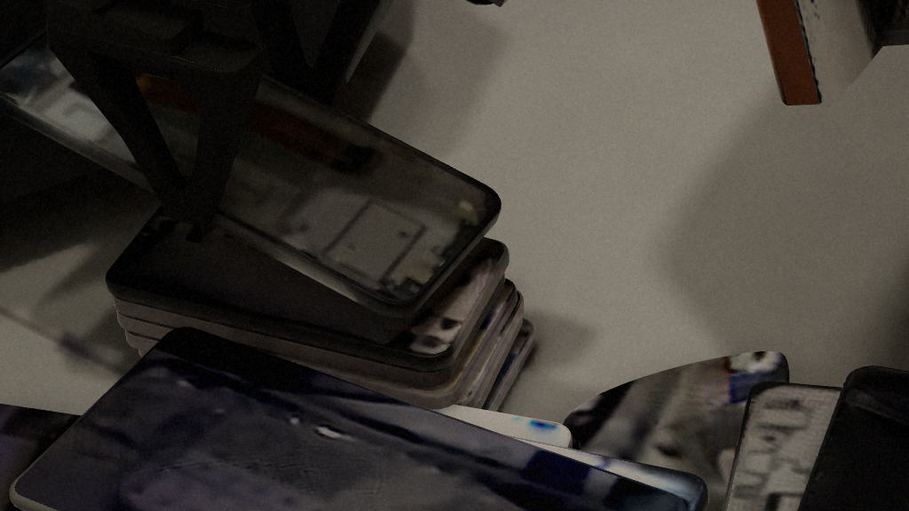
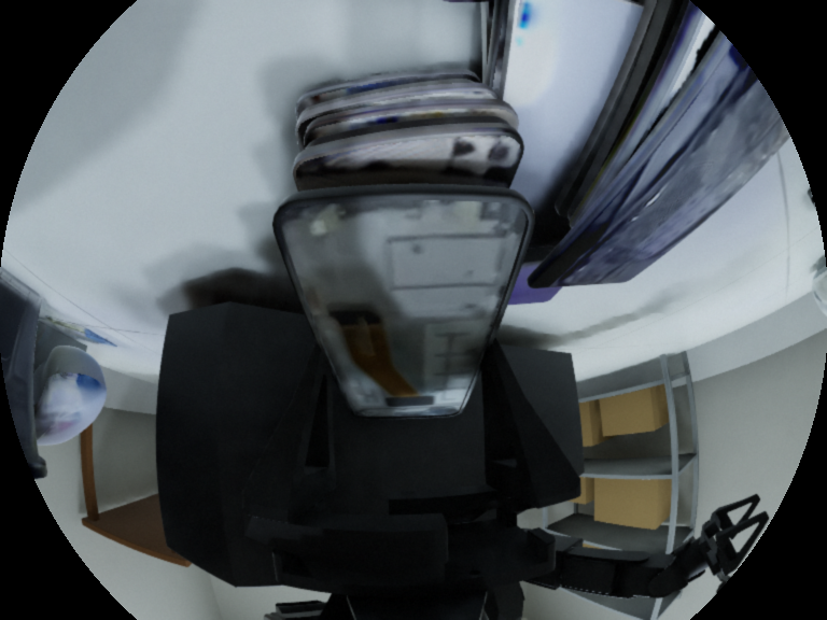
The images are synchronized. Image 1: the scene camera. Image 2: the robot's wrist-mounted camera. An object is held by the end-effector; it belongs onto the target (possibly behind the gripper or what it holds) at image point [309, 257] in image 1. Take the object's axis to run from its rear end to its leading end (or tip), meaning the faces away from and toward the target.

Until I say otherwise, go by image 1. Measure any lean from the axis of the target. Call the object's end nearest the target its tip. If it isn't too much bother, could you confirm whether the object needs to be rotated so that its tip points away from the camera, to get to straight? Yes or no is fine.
No
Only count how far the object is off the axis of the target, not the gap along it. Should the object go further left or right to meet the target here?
right
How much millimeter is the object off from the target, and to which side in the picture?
18.3 mm to the left
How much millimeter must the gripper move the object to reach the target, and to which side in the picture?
18.3 mm to the right
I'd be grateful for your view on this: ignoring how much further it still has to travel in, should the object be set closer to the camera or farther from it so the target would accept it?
closer
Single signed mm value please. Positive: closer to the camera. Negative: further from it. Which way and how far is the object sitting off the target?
-10.3
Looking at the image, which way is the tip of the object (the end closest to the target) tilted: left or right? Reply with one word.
left
